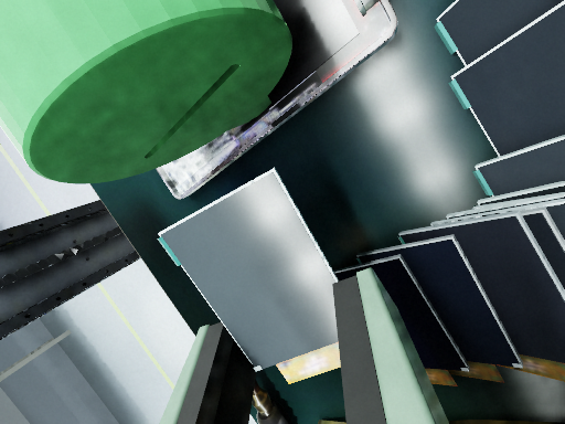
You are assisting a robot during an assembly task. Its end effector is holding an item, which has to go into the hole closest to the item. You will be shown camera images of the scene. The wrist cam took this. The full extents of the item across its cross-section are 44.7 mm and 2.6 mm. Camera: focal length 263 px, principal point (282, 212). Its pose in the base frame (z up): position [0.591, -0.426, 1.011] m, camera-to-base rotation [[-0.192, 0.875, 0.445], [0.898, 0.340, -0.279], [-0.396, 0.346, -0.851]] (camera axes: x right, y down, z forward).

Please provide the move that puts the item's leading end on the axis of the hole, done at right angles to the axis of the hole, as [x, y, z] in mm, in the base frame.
[-4.5, 4.3, -3.3]
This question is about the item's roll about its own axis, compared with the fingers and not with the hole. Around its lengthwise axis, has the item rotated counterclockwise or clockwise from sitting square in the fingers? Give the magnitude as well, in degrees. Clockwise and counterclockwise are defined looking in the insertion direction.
clockwise, 8°
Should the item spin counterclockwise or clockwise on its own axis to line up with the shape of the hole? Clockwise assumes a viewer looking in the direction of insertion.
counterclockwise
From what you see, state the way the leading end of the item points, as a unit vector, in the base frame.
[-0.73, -0.67, 0.09]
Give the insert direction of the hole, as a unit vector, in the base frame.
[-0.69, -0.73, 0.00]
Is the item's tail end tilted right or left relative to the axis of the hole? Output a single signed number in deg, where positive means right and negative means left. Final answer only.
0
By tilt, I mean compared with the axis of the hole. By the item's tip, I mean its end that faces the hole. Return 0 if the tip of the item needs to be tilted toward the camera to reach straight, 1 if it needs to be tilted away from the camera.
1
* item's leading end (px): (209, 203)
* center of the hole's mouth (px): (184, 118)
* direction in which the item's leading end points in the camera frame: [-0.50, -0.84, -0.21]
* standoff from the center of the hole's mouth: 24 mm
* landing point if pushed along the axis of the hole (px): (164, 132)
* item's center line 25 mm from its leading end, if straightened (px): (254, 272)
